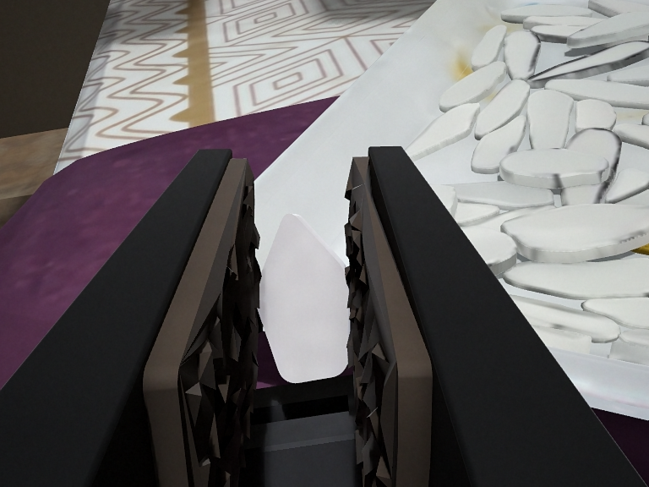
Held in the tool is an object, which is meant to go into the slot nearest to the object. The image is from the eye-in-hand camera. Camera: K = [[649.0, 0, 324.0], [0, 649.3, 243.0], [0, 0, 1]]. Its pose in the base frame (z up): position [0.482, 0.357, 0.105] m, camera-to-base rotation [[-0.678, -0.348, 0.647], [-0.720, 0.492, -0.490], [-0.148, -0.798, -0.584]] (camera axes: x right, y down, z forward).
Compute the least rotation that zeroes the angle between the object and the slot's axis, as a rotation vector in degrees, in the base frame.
[-5, -5, 0]
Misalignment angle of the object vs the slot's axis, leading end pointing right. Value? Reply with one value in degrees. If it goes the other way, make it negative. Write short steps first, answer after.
Leading end at (317, 377)
20 mm back along its center line: (295, 223)
If it were straight, that would be at (292, 224)
The difference has a component of 3.9 px right
At about 7.88 px/mm, that's 3.9 / 7.88 = 0.5 mm
Its tail end leans asin(0.5 / 20) = 1° that way, so its leading end points left
So: -1
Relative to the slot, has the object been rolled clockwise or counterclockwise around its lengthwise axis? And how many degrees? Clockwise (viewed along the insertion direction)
Clockwise, 8°
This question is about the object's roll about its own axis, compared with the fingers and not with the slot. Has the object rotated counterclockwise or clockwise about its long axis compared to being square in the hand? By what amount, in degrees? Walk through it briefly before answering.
Across its leading end, its midline runs from (284, 381) to (350, 374)
Square in the fingers, that would run from (283, 382) to (350, 372)
So it's rolled about 10° clockwise
So: Clockwise, 10°
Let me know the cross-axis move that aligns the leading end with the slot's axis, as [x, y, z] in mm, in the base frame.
[4.6, 1.0, -1.6]
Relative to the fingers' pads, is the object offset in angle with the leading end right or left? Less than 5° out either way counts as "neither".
Right
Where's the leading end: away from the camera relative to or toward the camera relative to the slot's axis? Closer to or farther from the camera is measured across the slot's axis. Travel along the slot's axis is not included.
Toward
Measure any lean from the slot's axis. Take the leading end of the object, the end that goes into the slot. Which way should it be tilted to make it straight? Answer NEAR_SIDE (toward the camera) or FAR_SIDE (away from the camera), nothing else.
FAR_SIDE
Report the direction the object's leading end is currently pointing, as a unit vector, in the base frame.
[-0.44, 0.39, -0.81]
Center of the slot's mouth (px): (296, 410)
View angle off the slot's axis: 70°
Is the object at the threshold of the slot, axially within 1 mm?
No
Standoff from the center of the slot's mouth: 5.2 mm
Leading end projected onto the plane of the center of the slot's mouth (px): (323, 415)
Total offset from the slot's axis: 5.0 mm
